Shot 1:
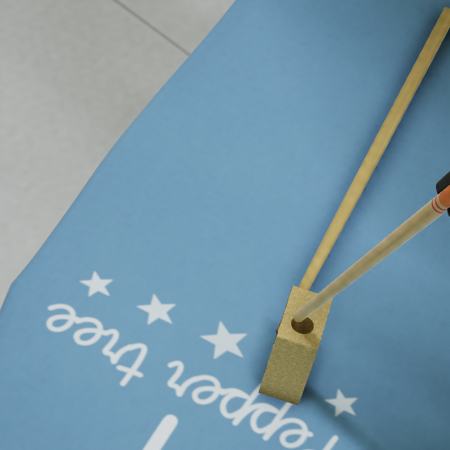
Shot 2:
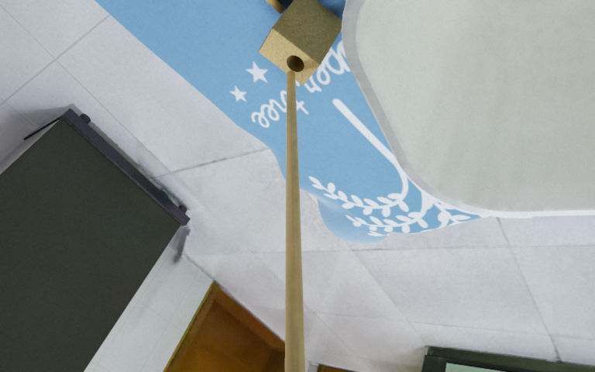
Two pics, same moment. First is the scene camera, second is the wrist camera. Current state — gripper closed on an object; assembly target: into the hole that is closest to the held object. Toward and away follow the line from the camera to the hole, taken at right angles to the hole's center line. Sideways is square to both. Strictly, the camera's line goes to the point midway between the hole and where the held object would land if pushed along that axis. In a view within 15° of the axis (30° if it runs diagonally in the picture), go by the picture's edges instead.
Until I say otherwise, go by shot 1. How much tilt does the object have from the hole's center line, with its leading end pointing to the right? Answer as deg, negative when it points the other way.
-13
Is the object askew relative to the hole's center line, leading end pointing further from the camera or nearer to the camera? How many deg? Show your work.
Leading end at (297, 317)
50 mm back along its center line: (340, 283)
If it were straight, that would be at (324, 236)
The difference has a component of 32.9 px nearer to the camera
At about 2.03 px/mm, that's 32.9 / 2.03 = 16.2 mm
Its tail end leans asin(16.2 / 50) = 19° that way, so its leading end points further from the camera
Answer: further, 19°
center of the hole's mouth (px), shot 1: (302, 324)
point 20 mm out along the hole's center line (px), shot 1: (312, 293)
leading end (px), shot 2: (290, 73)
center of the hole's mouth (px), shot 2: (295, 63)
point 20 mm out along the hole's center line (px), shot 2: (278, 88)
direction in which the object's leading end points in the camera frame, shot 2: [-0.02, -0.78, 0.63]
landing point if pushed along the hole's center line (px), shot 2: (294, 68)
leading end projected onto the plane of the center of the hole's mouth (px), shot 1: (295, 324)
